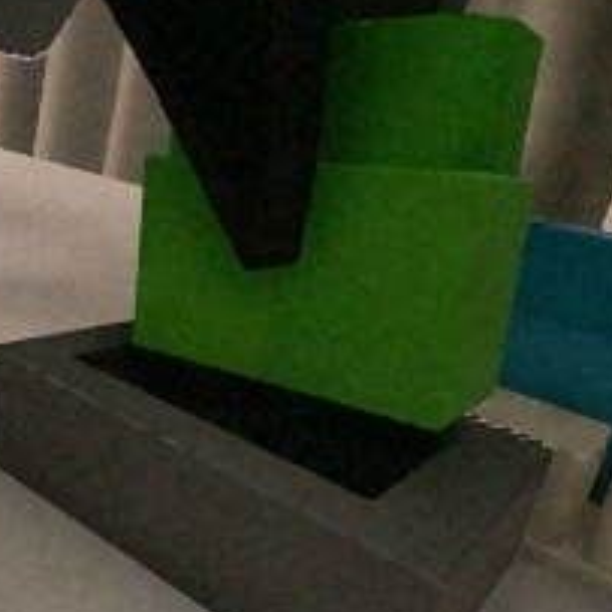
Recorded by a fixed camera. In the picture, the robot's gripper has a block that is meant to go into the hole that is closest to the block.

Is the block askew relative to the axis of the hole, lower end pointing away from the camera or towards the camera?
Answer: towards
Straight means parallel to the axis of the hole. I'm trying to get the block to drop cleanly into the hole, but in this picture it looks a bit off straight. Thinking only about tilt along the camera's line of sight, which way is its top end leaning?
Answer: Away from the camera
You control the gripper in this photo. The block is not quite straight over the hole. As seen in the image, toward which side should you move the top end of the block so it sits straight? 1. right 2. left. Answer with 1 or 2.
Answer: 1
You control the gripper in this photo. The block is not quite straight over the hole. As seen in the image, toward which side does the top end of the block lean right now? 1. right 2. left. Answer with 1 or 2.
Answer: 2
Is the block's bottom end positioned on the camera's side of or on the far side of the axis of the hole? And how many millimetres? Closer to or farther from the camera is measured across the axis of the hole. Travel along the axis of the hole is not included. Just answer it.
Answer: 2.7 mm to the far side
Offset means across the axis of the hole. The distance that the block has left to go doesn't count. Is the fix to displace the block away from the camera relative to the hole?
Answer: No
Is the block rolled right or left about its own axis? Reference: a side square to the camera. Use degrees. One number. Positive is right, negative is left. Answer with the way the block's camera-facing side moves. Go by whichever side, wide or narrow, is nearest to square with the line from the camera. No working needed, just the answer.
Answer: -27.1
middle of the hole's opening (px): x=249, y=398
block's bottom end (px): x=301, y=367
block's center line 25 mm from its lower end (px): x=318, y=235
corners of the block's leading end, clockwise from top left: x=130, y=344, x=215, y=326, x=495, y=394, x=438, y=432
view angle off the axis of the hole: 68.8°
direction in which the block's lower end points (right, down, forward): [-0.07, 0.97, 0.24]
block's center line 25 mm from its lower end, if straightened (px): x=332, y=238
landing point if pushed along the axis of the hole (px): x=293, y=403
